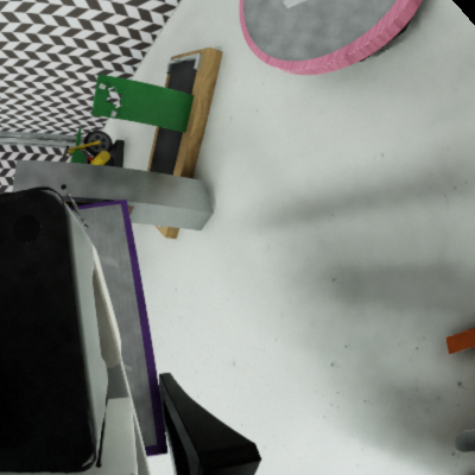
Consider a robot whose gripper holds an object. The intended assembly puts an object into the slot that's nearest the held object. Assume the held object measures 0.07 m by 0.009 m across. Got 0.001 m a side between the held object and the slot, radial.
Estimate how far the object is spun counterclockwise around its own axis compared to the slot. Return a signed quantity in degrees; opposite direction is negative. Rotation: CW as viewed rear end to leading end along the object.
18

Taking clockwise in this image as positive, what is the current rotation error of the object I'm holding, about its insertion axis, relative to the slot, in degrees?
-18°

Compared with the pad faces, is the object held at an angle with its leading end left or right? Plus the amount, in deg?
Unclear from this view: somewhere between 7 deg left and 22 deg right. I'd look again from closer, or from another side.

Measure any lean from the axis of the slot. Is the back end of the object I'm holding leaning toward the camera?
Yes.

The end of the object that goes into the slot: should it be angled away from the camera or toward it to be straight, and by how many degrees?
Toward the camera, 6°

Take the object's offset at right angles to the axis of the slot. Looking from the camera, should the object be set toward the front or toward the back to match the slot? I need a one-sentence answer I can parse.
It should be set toward the back.

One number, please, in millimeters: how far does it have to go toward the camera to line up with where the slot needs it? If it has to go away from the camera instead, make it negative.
-2 mm
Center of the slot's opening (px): (81, 207)
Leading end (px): (82, 209)
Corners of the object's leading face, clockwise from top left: (36, 212), (126, 199), (127, 207), (39, 220)
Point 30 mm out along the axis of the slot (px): (83, 236)
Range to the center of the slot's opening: 25.9 cm
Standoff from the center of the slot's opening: 4 mm
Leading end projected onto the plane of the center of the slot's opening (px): (81, 205)
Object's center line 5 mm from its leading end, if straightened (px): (82, 213)
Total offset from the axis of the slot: 2 mm
